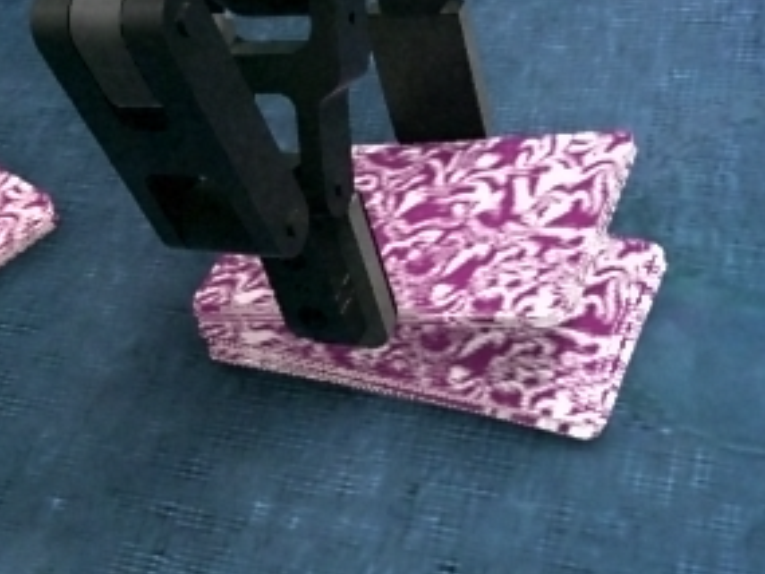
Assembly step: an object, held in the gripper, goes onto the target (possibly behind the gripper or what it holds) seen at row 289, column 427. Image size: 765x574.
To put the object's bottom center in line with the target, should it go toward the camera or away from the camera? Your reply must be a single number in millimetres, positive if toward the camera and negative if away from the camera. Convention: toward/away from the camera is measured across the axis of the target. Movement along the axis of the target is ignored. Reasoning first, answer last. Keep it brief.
Bottom at (413, 237), target at (427, 289)
Gap along the axis ≈ 11.2 mm
Pushed straight on, it lands at (416, 273)
Its miss has a component of 16.6 px away from the camera
Scale that way ≈ 3.04 px/mm
Offset = 16.6 / 3.04 = 5.5 mm
Answer: 5.5

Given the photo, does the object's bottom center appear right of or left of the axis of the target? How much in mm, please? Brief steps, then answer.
Bottom at (413, 237), target at (427, 289)
Gap along the axis ≈ 11.2 mm
Pushed straight on, it lands at (416, 273)
Its miss has a component of 9.5 px left
Scale that way ≈ 4.48 px/mm
Offset = 9.5 / 4.48 = 2.1 mm
Answer: Left, 2.1 mm

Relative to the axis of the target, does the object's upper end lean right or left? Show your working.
Bottom at (413, 237)
10 mm back along its center line: (399, 202)
If it were straight, that would be at (410, 202)
The difference has a component of 11.0 px left
At about 4.65 px/mm, that's 11.0 / 4.65 = 2.4 mm
Its upper end leans asin(2.4 / 10) = 14° that way, so its bottom points right
Answer: Left

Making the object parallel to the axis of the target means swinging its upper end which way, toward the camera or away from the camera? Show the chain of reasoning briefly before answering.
Bottom at (413, 237)
10 mm back along its center line: (399, 202)
If it were straight, that would be at (410, 202)
The difference has a component of 2.7 px away from the camera
At about 2.96 px/mm, that's 2.7 / 2.96 = 0.9 mm
Its upper end leans asin(0.9 / 10) = 5° that way, so its bottom points toward the camera
Answer: Toward
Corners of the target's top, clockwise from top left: (293, 179), (662, 241), (596, 427), (193, 337)
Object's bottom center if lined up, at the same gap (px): (424, 252)
